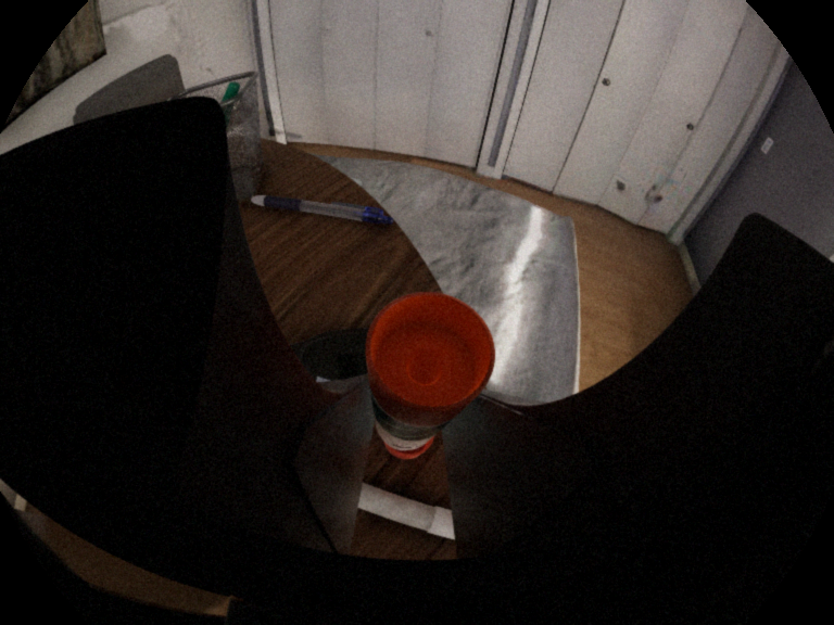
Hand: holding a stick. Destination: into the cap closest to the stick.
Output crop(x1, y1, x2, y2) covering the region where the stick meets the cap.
crop(330, 350, 440, 460)
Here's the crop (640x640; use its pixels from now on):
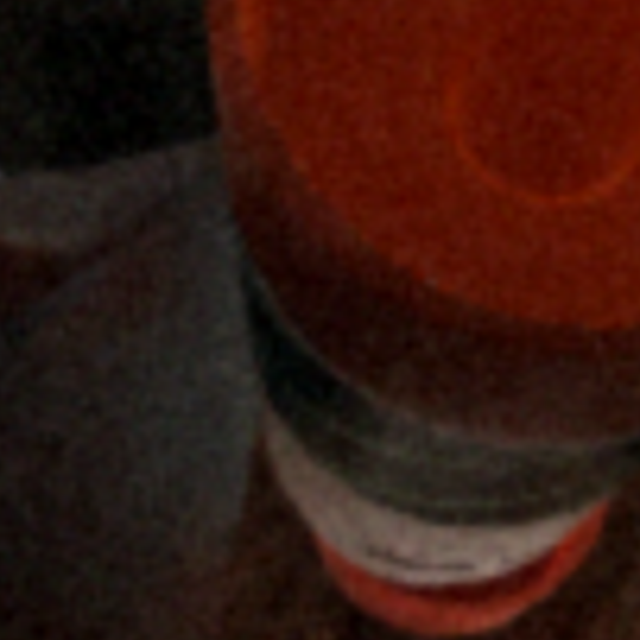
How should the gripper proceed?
Move the stick 3 mm right and 1 mm toward the bottom of the picture. Then guide it straight in.
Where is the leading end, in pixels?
(427, 447)
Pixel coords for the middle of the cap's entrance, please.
(457, 466)
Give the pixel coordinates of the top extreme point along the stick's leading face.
(429, 313)
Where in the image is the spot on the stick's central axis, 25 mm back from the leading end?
(448, 391)
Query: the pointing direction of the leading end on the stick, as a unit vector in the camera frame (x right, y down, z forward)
[-0.10, 0.50, 0.86]
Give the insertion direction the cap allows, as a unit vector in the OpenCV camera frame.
[-0.08, 0.51, 0.85]
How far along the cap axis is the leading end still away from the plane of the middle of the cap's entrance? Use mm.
Can't tell exactly from nearly end-on: roughly 0 to 11 mm. A look from the side would settle it.
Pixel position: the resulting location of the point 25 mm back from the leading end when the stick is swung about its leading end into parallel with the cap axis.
(441, 387)
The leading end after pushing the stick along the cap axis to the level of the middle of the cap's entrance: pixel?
(425, 454)
